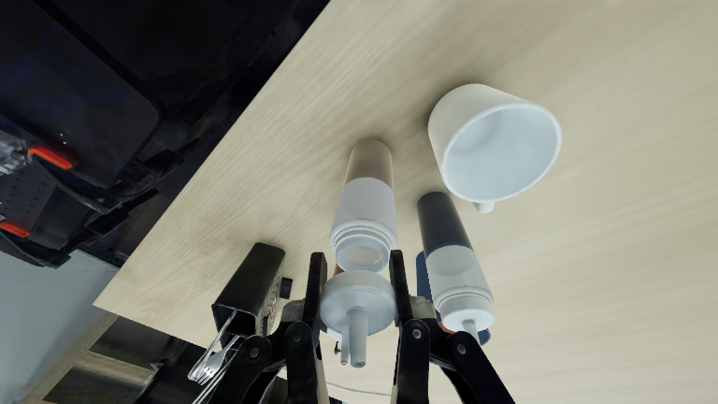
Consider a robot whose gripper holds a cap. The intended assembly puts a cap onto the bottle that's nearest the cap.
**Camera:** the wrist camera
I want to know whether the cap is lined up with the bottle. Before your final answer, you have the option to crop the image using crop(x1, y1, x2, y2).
crop(240, 164, 480, 404)
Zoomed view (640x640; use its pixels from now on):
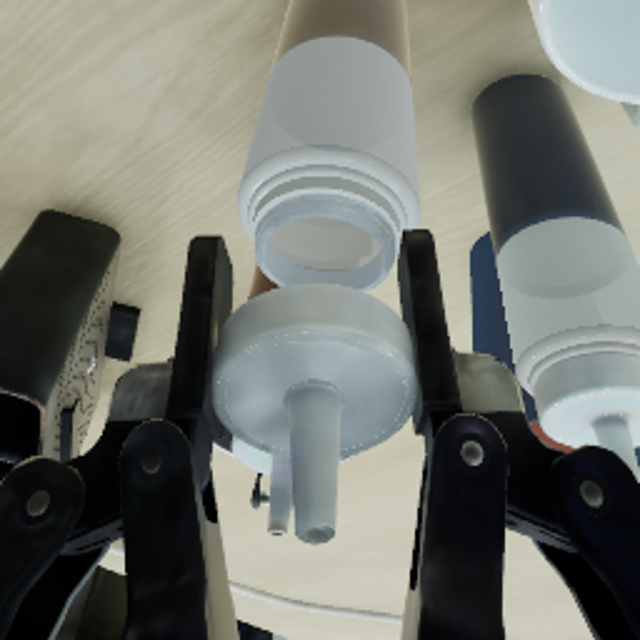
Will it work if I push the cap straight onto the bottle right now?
Not yet. Tilt the cap's rear end 5 deg to the left and 10 deg further from the camera, pivoting on its leading end. Move the cap 4.1 mm further from the camera. Then guide it straight on.
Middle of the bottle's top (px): [323, 259]
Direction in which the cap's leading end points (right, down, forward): [-0.01, -0.47, 0.88]
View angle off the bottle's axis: 52 deg
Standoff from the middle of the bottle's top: 26.8 mm
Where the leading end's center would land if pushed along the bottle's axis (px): [324, 248]
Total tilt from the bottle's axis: 11 deg
